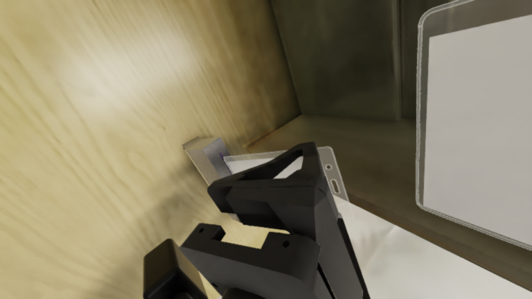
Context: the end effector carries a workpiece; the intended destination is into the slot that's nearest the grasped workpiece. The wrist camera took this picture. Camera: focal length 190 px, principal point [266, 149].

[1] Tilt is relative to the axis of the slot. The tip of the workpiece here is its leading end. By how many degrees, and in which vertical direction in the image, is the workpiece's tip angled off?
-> 5° down

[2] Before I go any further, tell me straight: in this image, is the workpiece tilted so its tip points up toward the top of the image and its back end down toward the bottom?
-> No

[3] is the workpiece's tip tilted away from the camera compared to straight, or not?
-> no

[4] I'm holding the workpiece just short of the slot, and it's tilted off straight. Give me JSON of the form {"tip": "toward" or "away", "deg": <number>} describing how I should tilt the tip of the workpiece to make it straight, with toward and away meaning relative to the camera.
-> {"tip": "away", "deg": 4}

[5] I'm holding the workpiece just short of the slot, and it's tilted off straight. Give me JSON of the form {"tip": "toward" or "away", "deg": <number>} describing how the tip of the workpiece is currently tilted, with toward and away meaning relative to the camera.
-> {"tip": "toward", "deg": 4}

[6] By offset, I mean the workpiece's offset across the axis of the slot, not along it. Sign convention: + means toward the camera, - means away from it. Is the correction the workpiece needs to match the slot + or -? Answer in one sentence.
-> The correction is -.

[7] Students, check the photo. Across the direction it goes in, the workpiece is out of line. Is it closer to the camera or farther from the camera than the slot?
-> Closer

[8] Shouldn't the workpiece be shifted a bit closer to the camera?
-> No
